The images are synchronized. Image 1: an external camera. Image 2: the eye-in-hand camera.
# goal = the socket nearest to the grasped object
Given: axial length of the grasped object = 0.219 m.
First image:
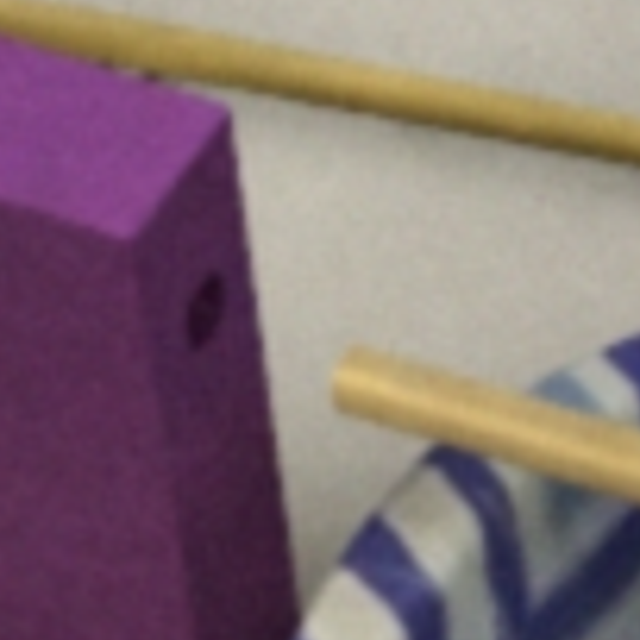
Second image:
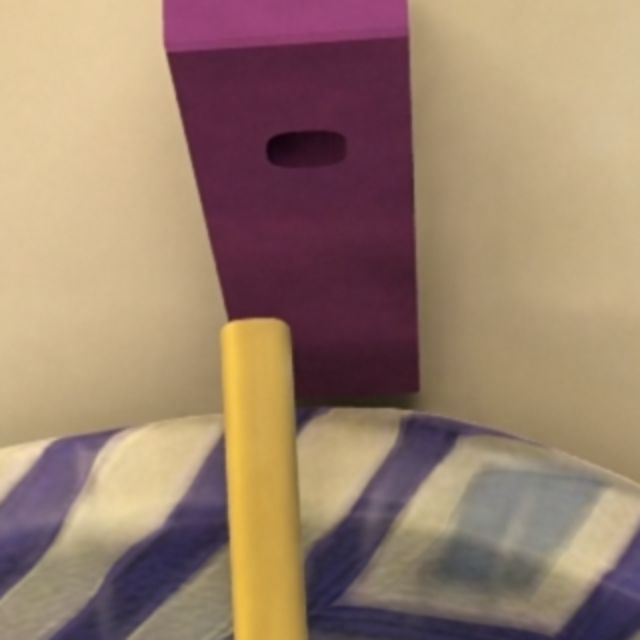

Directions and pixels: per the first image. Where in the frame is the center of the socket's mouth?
(205, 311)
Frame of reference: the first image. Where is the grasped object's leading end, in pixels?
(344, 376)
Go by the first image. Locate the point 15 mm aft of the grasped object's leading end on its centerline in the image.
(511, 427)
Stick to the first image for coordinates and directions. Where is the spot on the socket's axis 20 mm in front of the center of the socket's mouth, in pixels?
(418, 380)
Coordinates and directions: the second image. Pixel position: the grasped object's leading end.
(255, 330)
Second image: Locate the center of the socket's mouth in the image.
(306, 149)
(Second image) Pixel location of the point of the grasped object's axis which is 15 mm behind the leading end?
(265, 527)
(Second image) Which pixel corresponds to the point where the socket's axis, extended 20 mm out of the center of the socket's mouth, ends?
(316, 397)
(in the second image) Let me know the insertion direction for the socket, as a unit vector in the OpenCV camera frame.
[-0.02, -0.95, 0.32]
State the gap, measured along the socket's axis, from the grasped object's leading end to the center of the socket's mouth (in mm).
16 mm
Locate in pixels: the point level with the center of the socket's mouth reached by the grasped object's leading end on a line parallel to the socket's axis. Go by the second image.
(249, 137)
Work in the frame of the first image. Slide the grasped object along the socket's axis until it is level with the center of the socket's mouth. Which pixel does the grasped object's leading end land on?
(177, 322)
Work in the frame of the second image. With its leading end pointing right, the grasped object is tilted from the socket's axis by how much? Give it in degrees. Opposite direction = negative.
-1
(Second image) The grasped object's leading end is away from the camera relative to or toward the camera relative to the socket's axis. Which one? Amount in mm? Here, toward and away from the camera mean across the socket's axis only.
Toward, 2 mm
